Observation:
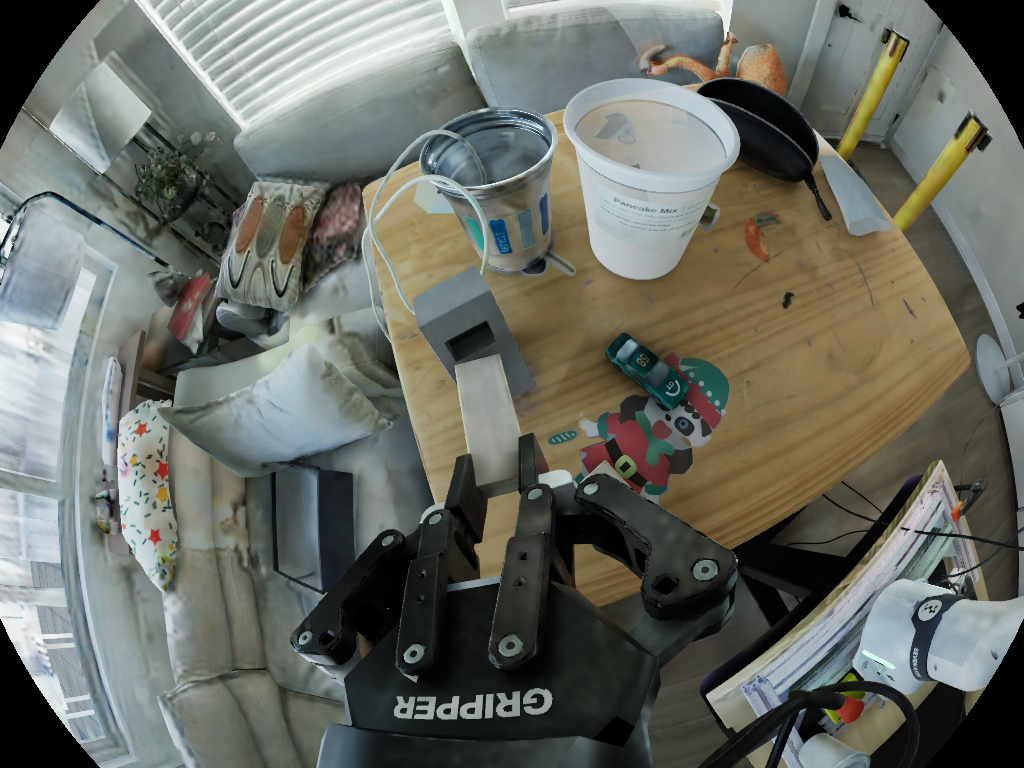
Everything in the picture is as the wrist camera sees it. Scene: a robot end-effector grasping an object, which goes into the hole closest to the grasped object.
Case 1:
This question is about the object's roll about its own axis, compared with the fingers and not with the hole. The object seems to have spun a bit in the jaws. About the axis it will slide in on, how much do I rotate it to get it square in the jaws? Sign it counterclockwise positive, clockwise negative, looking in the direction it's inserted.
10.9°

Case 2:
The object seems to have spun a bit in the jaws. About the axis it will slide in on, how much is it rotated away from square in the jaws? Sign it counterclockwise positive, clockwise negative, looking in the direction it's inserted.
-10.9°

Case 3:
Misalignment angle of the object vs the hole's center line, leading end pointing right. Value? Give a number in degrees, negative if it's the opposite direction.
7.1

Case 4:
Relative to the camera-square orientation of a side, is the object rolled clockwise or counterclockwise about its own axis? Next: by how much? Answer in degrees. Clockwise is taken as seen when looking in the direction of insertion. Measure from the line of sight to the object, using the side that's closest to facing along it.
3.8° counterclockwise

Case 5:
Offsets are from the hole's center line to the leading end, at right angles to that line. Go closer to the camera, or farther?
Closer.

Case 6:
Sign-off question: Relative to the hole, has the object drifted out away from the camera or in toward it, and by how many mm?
Out away from the camera, 12.5 mm

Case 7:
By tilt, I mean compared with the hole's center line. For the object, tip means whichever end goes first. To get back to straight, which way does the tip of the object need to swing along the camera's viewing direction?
Away from the camera

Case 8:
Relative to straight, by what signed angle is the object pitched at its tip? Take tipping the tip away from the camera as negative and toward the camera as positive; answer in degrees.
+6.8°

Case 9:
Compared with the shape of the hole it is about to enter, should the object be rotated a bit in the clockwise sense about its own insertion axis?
No

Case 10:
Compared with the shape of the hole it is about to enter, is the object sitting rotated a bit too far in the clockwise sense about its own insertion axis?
Yes
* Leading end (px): (479, 368)
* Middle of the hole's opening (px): (470, 341)
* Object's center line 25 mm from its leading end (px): (486, 401)
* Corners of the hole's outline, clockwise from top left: (443, 342), (486, 320), (497, 340), (456, 362)
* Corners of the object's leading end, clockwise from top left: (454, 364), (499, 353), (503, 371), (460, 382)
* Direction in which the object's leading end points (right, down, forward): [-0.20, -0.72, 0.67]
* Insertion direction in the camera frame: [-0.29, -0.59, 0.75]
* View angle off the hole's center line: 33.3°
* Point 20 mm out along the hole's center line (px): (478, 361)
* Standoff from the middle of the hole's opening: 9.3 mm
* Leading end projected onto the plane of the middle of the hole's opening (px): (475, 359)
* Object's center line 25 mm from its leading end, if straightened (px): (490, 395)
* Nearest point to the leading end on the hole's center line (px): (474, 350)
